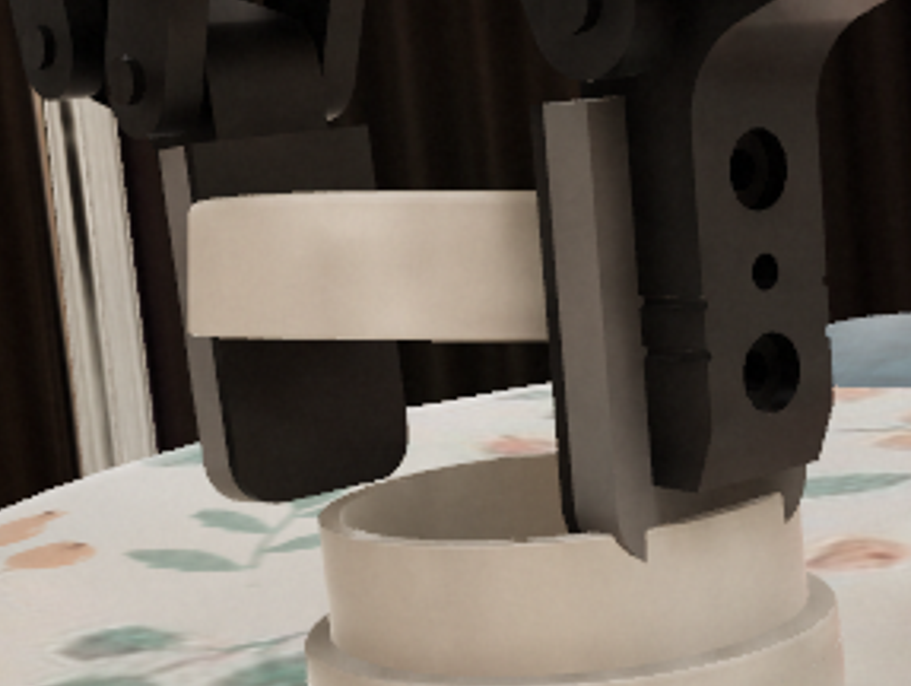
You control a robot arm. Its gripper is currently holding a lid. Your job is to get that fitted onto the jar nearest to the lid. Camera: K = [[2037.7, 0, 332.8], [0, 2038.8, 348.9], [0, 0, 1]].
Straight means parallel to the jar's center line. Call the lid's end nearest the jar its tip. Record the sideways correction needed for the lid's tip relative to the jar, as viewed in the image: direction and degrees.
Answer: Right, 6.1°
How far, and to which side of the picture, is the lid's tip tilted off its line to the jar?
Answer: 6.1° to the left
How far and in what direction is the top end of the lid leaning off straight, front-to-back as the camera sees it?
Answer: 5.2° away from the camera
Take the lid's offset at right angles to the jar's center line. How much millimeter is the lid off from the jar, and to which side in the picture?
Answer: 7.0 mm to the left
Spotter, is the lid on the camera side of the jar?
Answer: No
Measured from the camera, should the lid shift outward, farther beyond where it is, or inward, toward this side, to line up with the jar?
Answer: Inward
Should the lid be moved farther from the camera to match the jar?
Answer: No
